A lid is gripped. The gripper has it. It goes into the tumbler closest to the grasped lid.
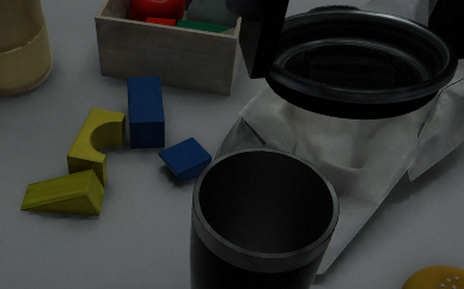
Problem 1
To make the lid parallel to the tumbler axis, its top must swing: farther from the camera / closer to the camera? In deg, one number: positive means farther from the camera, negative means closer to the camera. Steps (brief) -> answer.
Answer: If it were straight, the lid would be seen about 54° from end-on
It's seen about 64° from end-on
Its top leans 64 - 54 = 10° farther from the camera, so its leading end points closer to the camera
Answer: -10
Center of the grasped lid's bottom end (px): (348, 76)
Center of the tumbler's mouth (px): (265, 198)
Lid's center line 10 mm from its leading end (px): (353, 51)
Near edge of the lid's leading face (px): (338, 119)
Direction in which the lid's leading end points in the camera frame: [0.04, 0.74, 0.67]
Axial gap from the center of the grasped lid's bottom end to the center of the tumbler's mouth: 74.6 mm
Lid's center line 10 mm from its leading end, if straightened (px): (355, 54)
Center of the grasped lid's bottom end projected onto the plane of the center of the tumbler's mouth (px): (307, 202)
